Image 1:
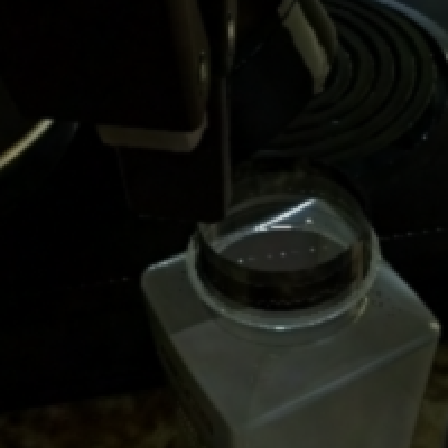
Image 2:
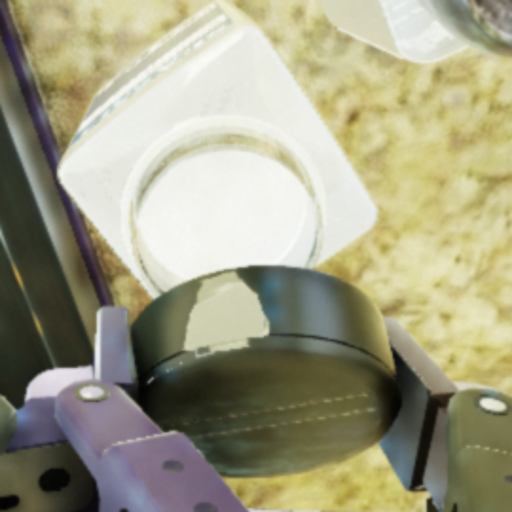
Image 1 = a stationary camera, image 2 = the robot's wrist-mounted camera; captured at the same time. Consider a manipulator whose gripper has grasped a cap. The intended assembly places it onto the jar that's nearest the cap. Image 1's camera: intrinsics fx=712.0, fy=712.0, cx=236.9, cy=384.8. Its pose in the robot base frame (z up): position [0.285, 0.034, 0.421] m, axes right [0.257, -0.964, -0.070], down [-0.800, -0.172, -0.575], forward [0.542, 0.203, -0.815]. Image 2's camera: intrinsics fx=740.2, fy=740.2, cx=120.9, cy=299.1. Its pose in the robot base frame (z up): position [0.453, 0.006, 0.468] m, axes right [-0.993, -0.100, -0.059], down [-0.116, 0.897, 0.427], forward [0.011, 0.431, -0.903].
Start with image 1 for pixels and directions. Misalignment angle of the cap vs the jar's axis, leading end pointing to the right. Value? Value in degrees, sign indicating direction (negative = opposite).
27
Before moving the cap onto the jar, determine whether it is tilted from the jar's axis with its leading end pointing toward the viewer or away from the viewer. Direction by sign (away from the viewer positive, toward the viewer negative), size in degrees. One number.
-3
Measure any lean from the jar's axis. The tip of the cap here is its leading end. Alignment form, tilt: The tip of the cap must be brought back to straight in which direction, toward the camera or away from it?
The tip must be brought back 3° away from the camera.
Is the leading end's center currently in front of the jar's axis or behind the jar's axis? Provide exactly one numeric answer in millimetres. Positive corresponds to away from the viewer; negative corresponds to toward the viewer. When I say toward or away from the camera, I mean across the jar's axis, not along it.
-1.8
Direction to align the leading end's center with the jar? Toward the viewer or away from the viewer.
away
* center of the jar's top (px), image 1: [281, 210]
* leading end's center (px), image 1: [229, 99]
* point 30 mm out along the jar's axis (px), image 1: [278, 112]
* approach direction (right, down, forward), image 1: [0.07, 0.57, 0.82]
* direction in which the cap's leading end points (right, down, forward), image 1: [0.52, 0.52, 0.67]
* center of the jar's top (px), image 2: [226, 239]
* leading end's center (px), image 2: [252, 344]
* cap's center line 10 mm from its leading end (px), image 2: [256, 384]
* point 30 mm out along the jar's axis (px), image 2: [236, 288]
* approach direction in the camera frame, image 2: [0.06, -0.43, 0.90]
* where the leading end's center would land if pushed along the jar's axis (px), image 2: [238, 278]
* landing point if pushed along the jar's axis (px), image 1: [239, 217]
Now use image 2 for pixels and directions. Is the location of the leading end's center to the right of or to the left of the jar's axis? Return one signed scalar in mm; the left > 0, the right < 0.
-1.0
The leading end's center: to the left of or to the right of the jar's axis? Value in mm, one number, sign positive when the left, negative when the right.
-1.0
